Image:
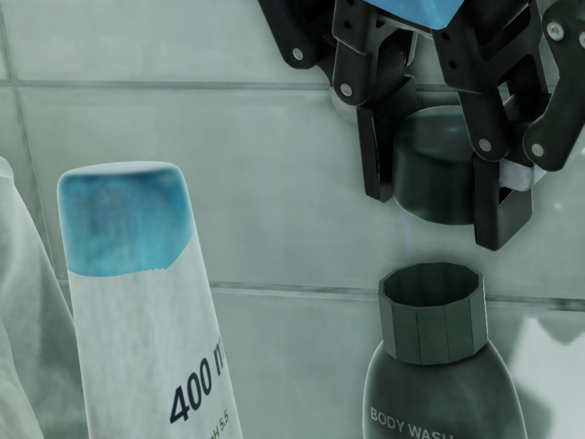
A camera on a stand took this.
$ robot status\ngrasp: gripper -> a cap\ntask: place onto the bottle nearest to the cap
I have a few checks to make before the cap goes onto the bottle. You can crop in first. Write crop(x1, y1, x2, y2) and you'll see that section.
crop(275, 70, 585, 380)
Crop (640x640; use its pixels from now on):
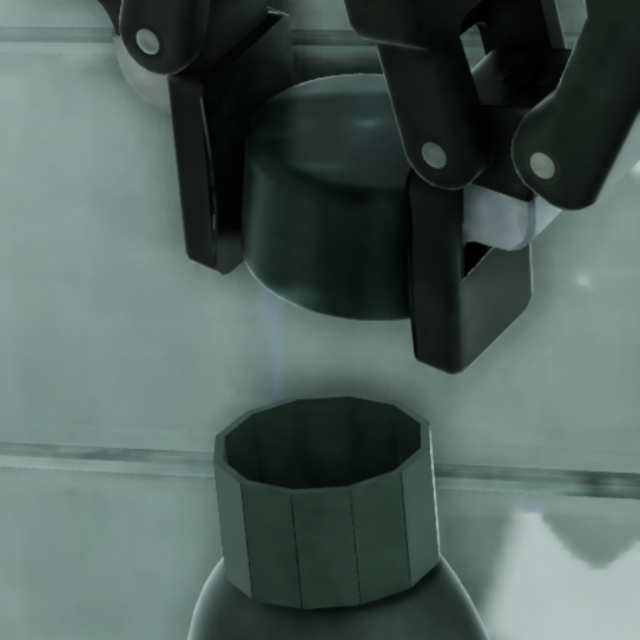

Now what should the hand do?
Swing the cap's top 6° to the left and 9° further from the camera, pivoting on its lower end. Move the cap 0.9 cm to the left and 1.5 cm nearer to the camera. Then slide it straight on.
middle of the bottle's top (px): [321, 441]
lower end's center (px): [364, 261]
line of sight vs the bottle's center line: 63°
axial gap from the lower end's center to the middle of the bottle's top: 2.2 cm
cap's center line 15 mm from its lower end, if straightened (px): [355, 170]
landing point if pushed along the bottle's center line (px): [377, 390]
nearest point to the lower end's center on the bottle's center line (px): [307, 310]
